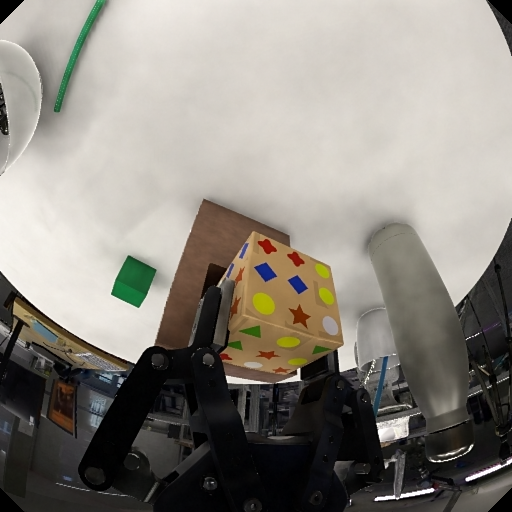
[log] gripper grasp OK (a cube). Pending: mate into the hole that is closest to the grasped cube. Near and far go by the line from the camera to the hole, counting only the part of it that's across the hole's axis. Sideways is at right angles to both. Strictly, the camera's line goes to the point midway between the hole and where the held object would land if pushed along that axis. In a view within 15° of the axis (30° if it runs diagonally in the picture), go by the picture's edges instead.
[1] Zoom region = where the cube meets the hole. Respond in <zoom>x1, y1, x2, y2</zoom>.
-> <zoom>180, 160, 430, 410</zoom>
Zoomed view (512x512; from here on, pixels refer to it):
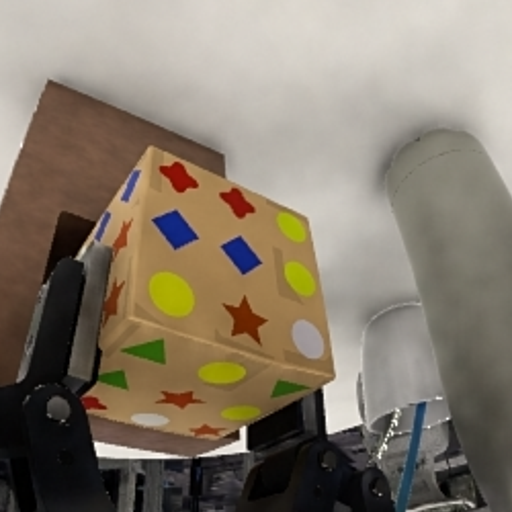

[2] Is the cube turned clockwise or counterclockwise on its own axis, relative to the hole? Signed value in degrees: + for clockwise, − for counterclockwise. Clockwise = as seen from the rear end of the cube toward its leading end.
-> 1.6

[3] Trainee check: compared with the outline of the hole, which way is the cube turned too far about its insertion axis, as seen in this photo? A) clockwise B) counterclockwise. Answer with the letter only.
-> A

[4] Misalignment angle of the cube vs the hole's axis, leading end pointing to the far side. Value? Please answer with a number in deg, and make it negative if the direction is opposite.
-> -1.8

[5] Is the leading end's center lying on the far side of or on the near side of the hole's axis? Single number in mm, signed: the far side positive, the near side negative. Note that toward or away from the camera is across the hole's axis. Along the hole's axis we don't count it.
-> -25

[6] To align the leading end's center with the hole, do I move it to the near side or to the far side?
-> Far side

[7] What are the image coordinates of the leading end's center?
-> (140, 348)

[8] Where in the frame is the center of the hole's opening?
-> (119, 292)

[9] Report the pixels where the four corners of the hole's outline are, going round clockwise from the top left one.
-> (58, 208), (187, 254), (186, 381), (29, 340)

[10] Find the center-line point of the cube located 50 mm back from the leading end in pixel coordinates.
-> (231, 265)

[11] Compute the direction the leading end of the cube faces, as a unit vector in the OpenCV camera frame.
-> [-0.46, 0.62, 0.63]

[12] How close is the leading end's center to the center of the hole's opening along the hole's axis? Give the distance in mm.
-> 20 mm

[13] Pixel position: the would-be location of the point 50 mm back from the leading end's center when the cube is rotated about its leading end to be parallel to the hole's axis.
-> (231, 271)

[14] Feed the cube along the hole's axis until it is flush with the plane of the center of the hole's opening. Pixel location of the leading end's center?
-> (115, 369)

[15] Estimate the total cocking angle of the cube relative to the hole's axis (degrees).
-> 2.1°
